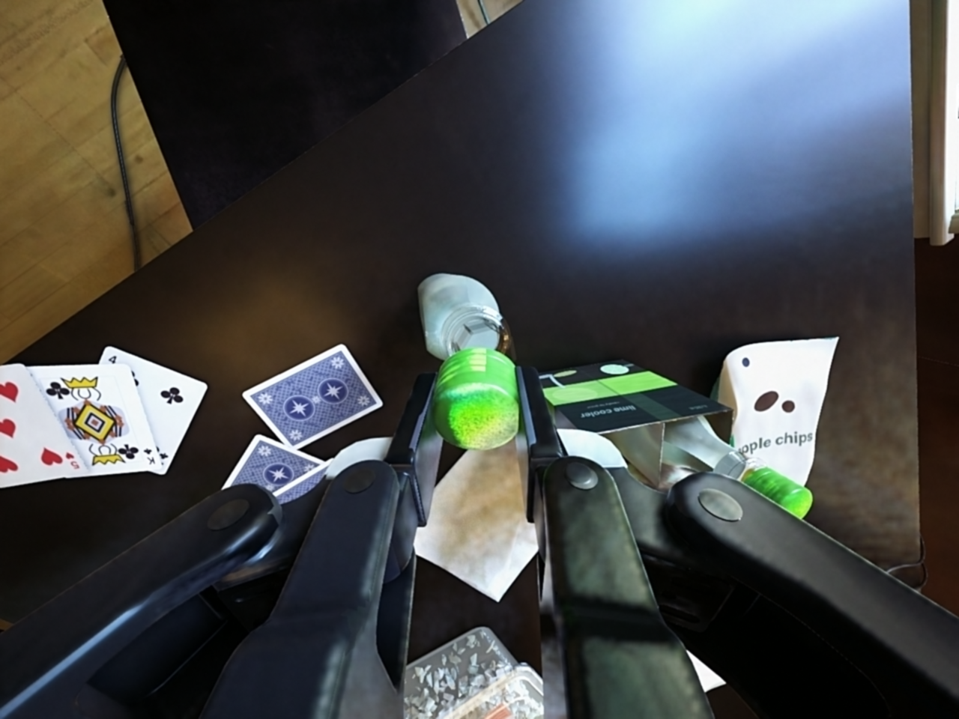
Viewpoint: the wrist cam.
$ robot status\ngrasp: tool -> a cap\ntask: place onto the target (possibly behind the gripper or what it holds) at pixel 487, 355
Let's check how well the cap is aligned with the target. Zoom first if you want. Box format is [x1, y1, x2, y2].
[390, 310, 550, 470]
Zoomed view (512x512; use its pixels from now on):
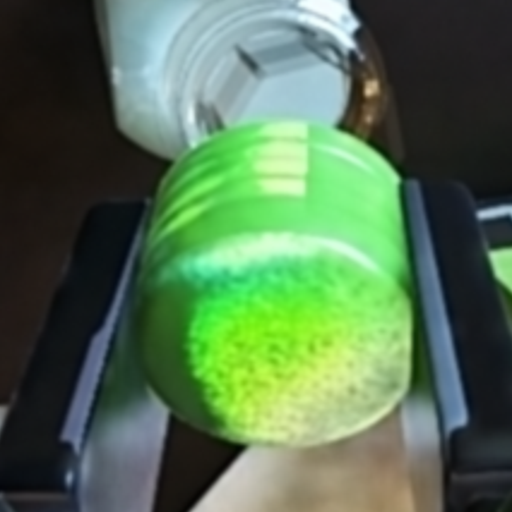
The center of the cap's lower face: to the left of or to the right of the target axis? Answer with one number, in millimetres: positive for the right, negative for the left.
-4
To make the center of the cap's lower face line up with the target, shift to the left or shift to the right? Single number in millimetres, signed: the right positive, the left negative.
4
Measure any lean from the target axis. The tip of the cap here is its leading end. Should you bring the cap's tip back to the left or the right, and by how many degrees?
The left, 14°
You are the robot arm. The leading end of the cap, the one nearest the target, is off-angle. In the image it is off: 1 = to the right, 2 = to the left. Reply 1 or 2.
1
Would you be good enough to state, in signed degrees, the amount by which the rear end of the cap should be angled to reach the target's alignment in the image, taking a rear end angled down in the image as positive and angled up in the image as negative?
-16°
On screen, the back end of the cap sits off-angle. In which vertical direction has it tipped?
Down
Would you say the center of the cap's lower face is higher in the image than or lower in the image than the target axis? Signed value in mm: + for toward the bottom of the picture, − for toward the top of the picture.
7
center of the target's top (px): [312, 144]
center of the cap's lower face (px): [283, 228]
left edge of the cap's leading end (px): [153, 219]
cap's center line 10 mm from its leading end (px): [278, 294]
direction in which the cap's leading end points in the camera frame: [0.04, -0.54, 0.84]
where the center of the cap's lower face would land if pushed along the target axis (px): [270, 207]
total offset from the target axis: 8 mm
